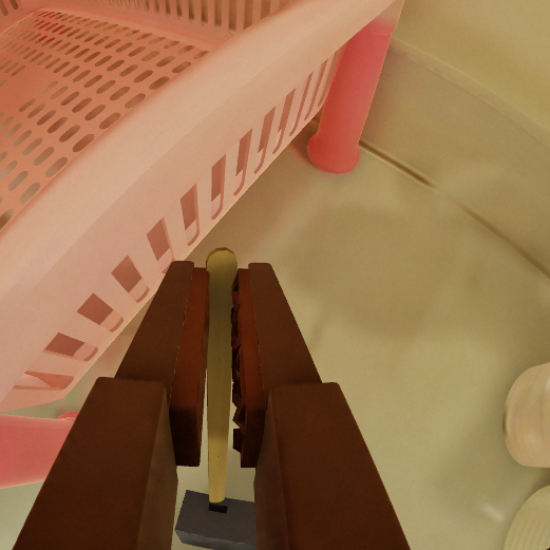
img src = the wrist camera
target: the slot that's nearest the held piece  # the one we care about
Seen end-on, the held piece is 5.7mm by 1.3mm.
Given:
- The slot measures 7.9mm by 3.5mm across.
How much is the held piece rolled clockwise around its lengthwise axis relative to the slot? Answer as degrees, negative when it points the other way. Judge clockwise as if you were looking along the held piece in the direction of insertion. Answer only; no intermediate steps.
-21
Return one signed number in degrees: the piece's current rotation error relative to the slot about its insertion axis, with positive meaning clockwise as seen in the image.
-21
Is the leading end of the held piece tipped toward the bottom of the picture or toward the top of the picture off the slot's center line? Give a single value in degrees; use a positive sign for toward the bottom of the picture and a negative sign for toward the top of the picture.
+8
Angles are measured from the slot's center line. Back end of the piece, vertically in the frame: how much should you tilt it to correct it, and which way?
8°, down
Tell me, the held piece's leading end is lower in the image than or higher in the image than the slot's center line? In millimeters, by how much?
Higher, 0.2 mm
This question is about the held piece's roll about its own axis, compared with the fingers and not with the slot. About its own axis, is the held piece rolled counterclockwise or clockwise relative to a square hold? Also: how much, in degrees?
Counterclockwise, 11°
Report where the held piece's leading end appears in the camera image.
(216, 500)
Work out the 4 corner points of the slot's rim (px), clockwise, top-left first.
(209, 502), (227, 506), (226, 513), (207, 510)
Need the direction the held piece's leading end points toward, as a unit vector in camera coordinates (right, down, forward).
[-0.02, 0.91, 0.42]
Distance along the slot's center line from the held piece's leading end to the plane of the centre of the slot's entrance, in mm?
Unclear from nearly end-on: probably 9 to 26 mm. A look from the side would help.
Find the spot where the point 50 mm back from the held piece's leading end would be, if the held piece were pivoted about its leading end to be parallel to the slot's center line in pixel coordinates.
(218, 455)
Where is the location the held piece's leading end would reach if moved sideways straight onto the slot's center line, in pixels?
(218, 501)
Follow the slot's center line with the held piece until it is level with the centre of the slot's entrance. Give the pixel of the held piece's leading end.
(216, 507)
